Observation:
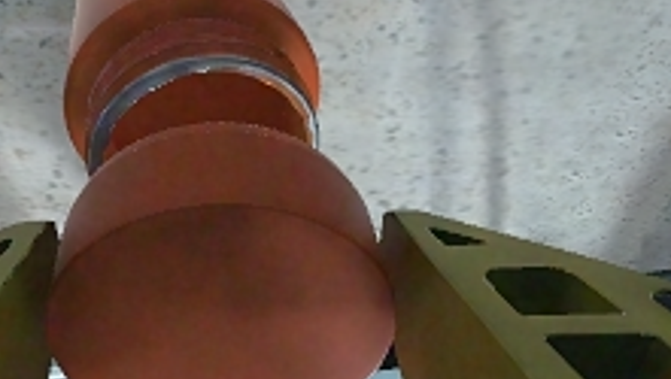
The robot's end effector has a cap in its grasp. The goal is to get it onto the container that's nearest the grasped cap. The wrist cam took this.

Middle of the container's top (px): (208,161)
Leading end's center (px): (217,242)
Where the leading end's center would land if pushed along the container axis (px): (209,204)
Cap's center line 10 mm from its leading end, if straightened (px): (227,290)
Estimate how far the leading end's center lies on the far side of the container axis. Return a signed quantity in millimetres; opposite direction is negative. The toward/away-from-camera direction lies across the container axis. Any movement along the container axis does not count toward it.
10.2
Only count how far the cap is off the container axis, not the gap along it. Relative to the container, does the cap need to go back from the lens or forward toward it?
Forward toward the lens, 10.2 mm.
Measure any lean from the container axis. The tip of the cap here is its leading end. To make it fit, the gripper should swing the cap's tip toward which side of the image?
Left
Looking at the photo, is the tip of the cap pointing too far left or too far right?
It's pointing too far right.
